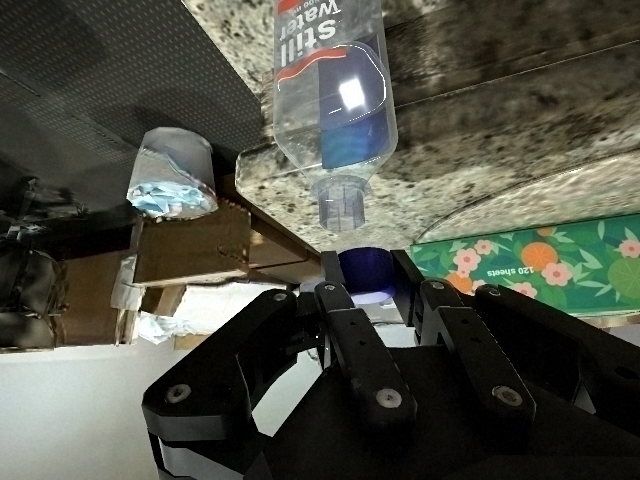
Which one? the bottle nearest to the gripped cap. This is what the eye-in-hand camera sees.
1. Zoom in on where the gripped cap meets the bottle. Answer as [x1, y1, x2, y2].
[300, 170, 430, 300]
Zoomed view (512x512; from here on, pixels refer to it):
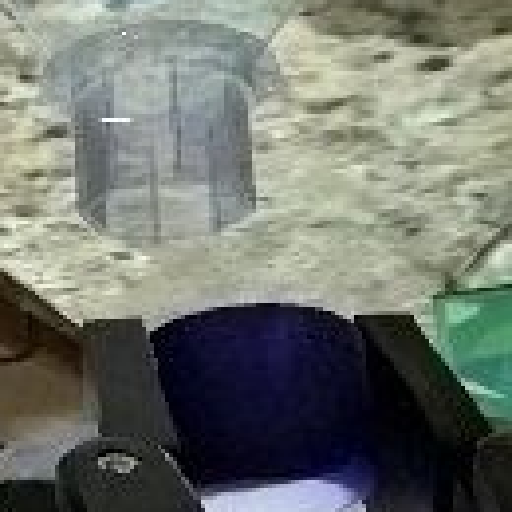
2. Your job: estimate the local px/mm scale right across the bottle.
7.6
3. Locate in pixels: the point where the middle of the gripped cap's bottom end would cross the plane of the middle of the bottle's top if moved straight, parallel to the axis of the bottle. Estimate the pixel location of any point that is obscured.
(236, 213)
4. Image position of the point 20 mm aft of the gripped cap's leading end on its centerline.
(260, 499)
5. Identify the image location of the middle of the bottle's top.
(167, 212)
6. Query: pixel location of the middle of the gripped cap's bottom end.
(247, 348)
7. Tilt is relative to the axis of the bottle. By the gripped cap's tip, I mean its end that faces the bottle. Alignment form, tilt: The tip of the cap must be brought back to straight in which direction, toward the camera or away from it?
The tip must be brought back 6.1° toward the camera.
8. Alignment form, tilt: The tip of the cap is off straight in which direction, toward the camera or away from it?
The tip is off straight by 6.1° away from the camera.
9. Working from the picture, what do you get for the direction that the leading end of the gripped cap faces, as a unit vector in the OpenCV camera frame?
[-0.03, -0.91, 0.42]
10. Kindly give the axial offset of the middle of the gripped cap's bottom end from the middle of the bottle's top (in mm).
19 mm
